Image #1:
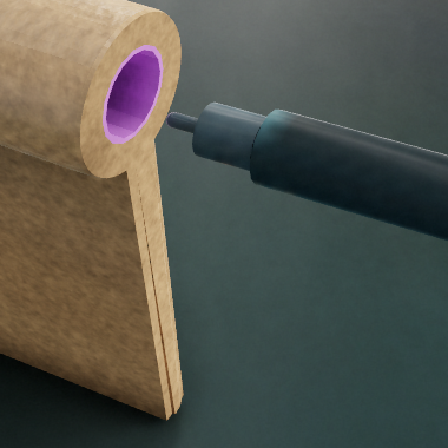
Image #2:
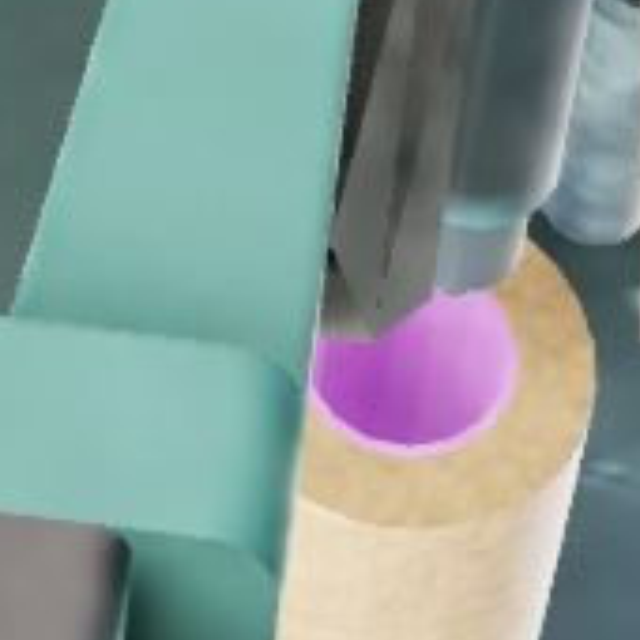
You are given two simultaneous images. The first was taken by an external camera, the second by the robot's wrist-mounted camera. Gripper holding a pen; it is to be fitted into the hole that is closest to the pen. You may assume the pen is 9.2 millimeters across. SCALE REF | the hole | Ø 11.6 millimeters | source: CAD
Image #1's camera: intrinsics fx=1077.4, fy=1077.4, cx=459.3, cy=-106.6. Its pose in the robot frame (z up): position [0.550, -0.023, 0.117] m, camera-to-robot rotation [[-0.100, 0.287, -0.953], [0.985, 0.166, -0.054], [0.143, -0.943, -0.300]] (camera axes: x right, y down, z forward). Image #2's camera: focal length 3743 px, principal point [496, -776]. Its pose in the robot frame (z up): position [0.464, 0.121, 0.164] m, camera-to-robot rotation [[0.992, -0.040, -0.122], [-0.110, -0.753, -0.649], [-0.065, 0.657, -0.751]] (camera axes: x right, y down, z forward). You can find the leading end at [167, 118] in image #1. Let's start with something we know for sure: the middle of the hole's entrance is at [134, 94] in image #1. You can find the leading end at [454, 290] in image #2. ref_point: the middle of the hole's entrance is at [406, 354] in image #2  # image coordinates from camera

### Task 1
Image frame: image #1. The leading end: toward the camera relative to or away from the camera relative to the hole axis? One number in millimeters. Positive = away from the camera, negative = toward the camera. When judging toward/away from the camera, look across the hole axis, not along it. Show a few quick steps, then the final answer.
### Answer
Image #1: leading end at [167, 118], hole at [134, 94]
Image #2: leading end at [454, 290], hole at [406, 354]
Let g be the gap along the axis, d the offset away from image #1's camera, and s the offset downward in image #1
s ≈ 1.5 mm
In image #1 it looks 4.8 mm out along the axis: 0.88 g + 0.47 d = 4.8
In image #2 it looks 2.0 mm across the axis (right is positive): -0.86 d + 0.5 s = 2.0
Solving: g = 6.2 mm, d = -1.5 mm
So: -1.5

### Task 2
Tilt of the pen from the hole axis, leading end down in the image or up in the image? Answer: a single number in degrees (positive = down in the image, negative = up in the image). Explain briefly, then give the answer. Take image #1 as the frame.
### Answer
Leading end at [167, 118]
30 mm back along its center line: [390, 181]
If it were straight, that would be at [389, 189]
The difference has a component of 8.0 px up in the image
At about 8.83 px/mm, that's 8.0 / 8.83 = 0.9 mm
Its tail end leans asin(0.9 / 30) = 2° that way, so its leading end points down in the image
So: 2
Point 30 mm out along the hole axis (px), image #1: [347, 162]
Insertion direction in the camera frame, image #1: [-0.94, -0.22, 0.26]
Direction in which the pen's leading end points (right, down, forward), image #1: [-0.95, -0.19, 0.26]
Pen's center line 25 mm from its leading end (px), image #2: [496, 35]
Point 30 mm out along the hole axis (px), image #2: [460, 41]
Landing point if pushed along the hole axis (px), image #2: [443, 351]
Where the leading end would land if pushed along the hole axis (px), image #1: [124, 104]
